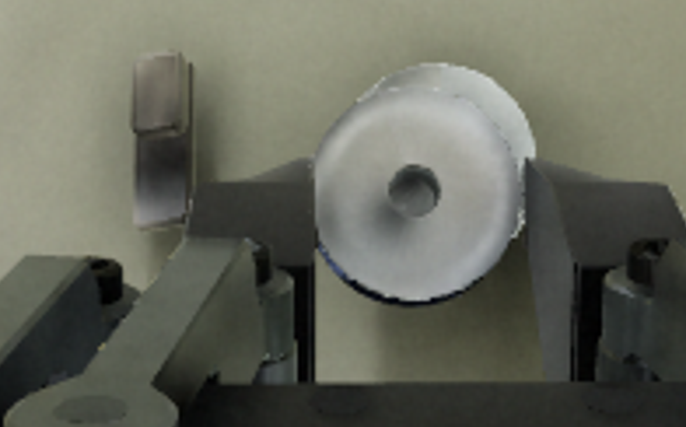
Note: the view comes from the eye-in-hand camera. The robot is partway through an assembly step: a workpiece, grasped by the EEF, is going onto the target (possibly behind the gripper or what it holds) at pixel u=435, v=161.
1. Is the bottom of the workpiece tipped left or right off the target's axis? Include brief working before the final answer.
Bottom at (410, 204)
10 mm back along its center line: (414, 192)
If it were straight, that would be at (405, 189)
The difference has a component of 8.8 px right
At about 8.36 px/mm, that's 8.8 / 8.36 = 1.1 mm
Its back end leans asin(1.1 / 10) = 6° that way, so its bottom points left
Final answer: Left

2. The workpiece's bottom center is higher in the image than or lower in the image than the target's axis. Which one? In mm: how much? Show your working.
Bottom at (410, 204), target at (435, 161)
Gap along the axis ≈ 4.3 mm
Pushed straight on, it lands at (412, 210)
Its miss has a component of 48.6 px down in the image
Scale that way ≈ 7.76 px/mm
Offset = 48.6 / 7.76 = 6.3 mm
Final answer: 6.3 mm lower
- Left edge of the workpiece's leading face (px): (307, 204)
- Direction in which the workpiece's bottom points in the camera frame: [-0.02, 0.22, 0.98]
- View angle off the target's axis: 12°
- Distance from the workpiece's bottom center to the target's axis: 6.9 mm
